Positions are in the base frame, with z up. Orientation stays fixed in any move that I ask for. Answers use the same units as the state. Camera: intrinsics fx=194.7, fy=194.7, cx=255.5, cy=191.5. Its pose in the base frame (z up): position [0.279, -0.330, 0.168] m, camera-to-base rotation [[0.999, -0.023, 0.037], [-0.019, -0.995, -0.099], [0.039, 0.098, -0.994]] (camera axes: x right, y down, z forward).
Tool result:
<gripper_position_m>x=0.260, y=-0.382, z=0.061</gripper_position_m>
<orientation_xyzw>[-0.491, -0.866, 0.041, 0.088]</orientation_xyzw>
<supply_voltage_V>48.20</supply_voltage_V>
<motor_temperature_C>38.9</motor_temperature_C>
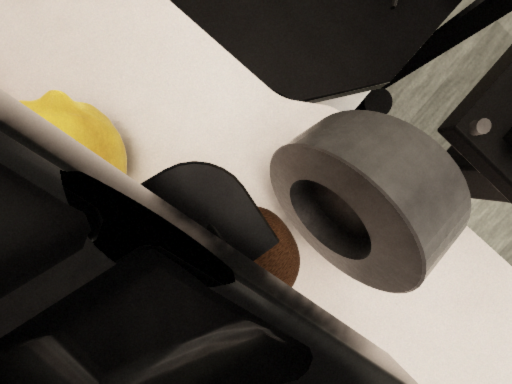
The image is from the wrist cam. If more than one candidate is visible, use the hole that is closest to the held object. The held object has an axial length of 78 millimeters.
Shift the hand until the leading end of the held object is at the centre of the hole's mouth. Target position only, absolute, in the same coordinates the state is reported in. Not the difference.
x=0.280, y=-0.377, z=0.060
